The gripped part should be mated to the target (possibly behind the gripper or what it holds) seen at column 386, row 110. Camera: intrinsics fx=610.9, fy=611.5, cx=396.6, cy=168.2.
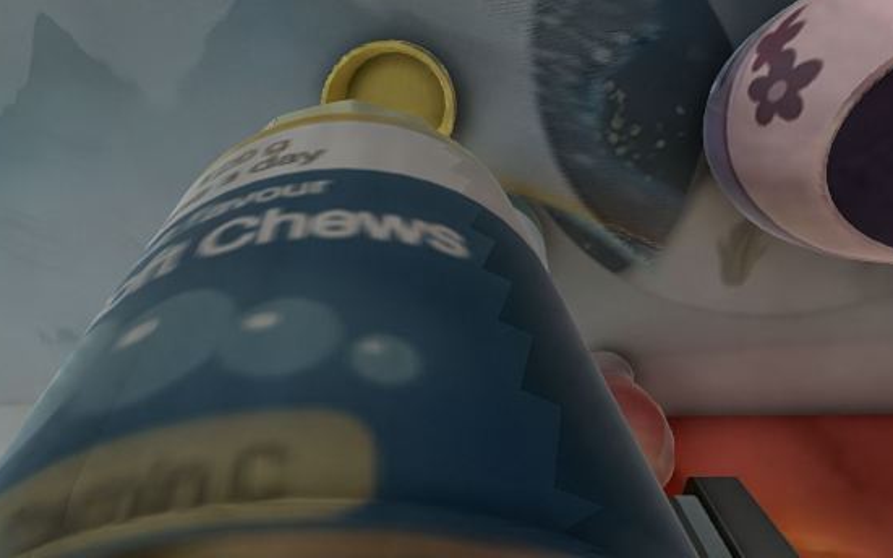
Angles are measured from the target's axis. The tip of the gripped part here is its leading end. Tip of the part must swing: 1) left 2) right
2
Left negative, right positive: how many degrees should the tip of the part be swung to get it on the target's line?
13°
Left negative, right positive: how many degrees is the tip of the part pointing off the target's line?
-13°
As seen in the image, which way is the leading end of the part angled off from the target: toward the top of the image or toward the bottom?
top
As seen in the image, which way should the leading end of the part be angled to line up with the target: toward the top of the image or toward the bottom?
bottom
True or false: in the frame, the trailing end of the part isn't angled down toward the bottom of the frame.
False
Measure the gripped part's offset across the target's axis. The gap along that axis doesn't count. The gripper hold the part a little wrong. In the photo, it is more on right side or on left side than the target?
Right side
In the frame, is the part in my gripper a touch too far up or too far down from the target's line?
up
